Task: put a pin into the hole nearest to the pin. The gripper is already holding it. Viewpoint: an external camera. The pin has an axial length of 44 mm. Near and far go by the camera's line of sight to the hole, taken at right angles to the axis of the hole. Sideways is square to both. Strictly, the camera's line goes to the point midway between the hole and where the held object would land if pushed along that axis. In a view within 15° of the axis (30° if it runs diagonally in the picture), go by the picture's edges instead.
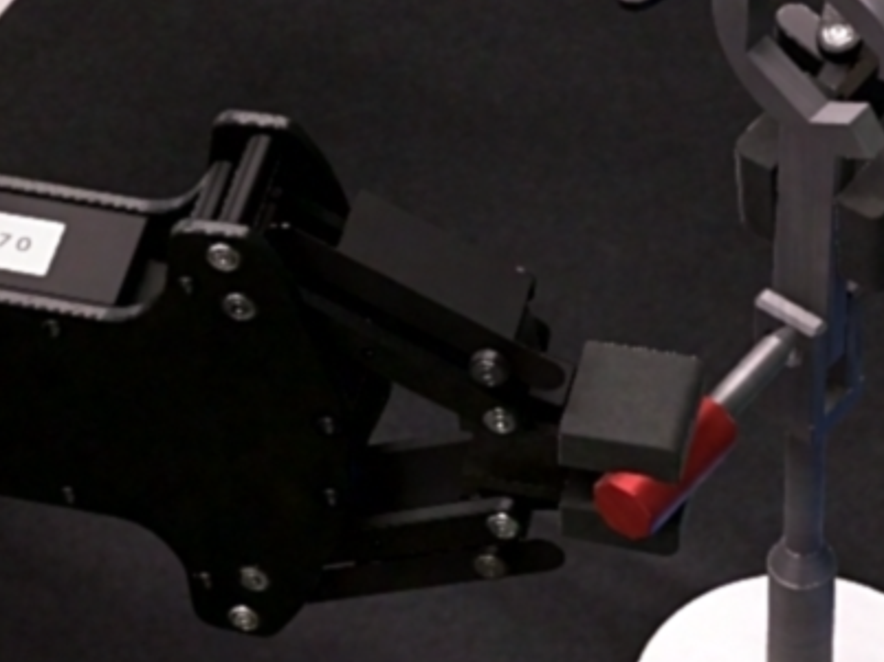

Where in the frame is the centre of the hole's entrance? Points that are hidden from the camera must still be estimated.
(783, 346)

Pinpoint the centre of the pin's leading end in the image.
(792, 332)

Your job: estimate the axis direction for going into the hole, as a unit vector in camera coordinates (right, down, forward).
[0.65, -0.61, 0.45]

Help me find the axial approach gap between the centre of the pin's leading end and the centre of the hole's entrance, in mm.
2.0

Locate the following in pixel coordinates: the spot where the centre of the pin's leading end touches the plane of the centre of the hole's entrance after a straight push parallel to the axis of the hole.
(800, 324)

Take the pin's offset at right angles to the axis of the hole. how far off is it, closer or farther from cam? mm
closer, 7.8 mm

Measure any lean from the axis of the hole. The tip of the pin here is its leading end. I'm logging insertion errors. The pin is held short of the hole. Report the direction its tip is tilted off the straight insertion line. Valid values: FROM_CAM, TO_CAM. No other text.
FROM_CAM
